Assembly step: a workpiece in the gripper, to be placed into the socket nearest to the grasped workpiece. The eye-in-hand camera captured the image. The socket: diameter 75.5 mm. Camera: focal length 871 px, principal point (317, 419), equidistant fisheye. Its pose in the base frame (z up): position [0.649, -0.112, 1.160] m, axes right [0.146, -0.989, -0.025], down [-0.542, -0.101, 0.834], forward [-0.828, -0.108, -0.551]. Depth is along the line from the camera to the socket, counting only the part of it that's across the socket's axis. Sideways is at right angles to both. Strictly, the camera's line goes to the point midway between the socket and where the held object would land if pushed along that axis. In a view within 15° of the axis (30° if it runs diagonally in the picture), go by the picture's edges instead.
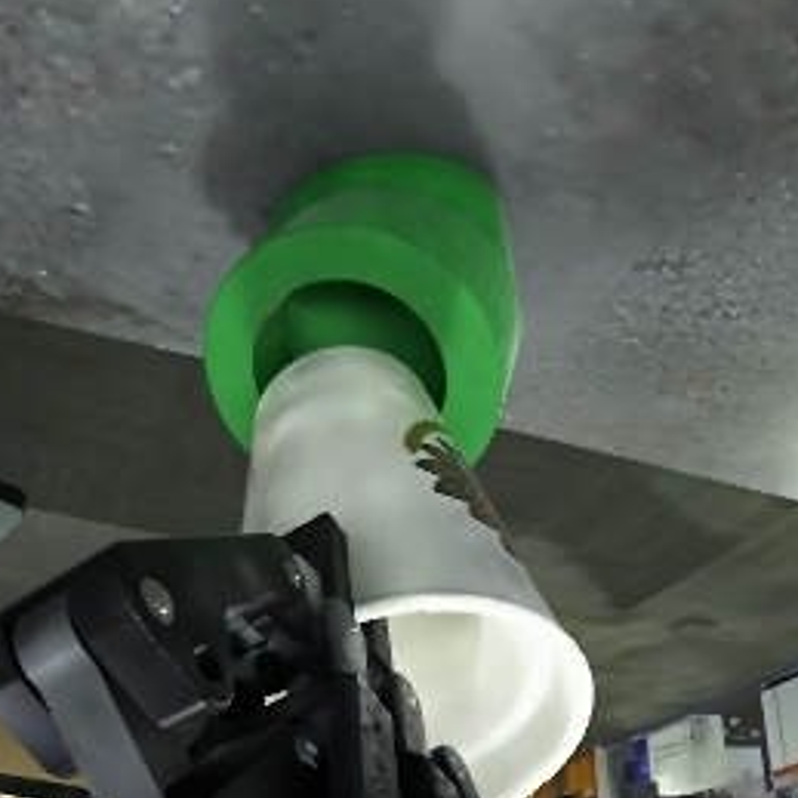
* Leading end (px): (342, 424)
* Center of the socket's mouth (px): (346, 376)
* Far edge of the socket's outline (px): (302, 446)
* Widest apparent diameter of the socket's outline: 202 px
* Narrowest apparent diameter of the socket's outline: 175 px
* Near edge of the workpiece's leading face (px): (384, 351)
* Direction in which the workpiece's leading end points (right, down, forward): [-0.08, -0.50, 0.86]
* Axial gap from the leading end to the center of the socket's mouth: 12.1 mm
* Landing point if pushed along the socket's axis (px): (351, 409)
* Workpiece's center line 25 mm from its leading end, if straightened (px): (322, 457)
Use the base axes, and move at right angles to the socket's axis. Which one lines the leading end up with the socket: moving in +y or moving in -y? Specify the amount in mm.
4.0 mm +y
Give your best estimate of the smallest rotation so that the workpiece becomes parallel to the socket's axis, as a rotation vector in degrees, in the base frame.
[-20, -1, 10]
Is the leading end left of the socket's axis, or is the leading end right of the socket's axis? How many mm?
8.4 mm right
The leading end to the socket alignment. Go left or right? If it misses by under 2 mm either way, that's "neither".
Left
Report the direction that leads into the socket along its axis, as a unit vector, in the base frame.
[-0.40, -0.35, -0.85]
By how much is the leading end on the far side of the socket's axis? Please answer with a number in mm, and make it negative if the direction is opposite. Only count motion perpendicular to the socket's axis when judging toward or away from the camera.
+10.9
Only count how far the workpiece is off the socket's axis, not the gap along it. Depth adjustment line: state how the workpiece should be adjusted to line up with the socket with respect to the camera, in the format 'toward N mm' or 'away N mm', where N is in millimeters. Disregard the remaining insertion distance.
toward 10.9 mm
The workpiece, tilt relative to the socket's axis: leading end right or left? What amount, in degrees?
20.6° left
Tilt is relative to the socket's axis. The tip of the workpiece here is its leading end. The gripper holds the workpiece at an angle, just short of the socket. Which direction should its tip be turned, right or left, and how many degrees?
Right, 20.6 degrees
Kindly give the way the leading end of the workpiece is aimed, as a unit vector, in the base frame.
[-0.45, 0.04, -0.89]
